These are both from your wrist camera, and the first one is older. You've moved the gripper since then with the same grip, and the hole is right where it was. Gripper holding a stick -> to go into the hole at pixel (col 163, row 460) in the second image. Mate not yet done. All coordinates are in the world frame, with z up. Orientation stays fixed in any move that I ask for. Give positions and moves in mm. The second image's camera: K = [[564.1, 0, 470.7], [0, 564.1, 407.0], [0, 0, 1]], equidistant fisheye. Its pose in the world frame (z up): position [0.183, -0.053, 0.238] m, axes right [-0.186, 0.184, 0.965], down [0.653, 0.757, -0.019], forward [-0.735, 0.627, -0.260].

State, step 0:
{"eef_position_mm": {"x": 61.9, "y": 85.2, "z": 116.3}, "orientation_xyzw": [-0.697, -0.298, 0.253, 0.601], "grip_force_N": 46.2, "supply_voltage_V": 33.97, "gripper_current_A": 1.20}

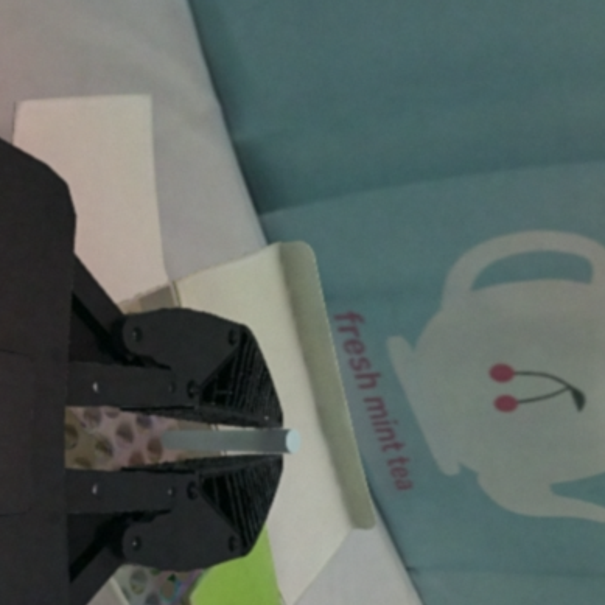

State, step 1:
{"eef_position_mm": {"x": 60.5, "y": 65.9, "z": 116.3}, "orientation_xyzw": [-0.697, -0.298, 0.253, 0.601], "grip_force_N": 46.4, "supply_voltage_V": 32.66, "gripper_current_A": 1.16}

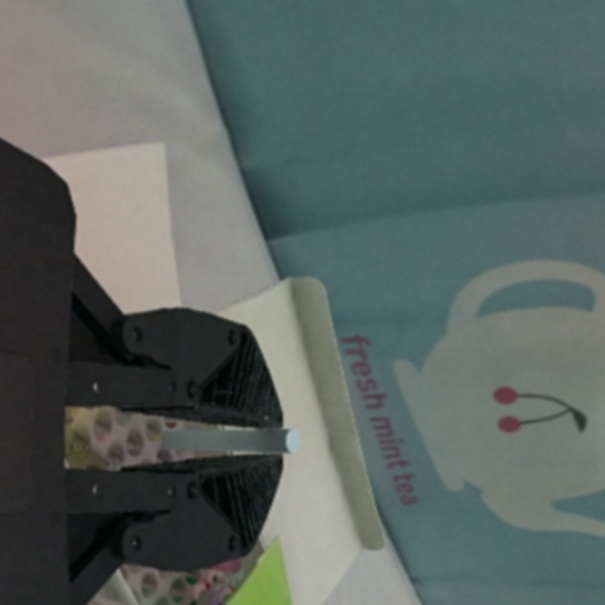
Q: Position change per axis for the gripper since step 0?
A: {"x": -1.4, "y": -19.3, "z": 0.0}
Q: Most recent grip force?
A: 46.4 N
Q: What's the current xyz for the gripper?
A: {"x": 60.5, "y": 65.9, "z": 116.3}
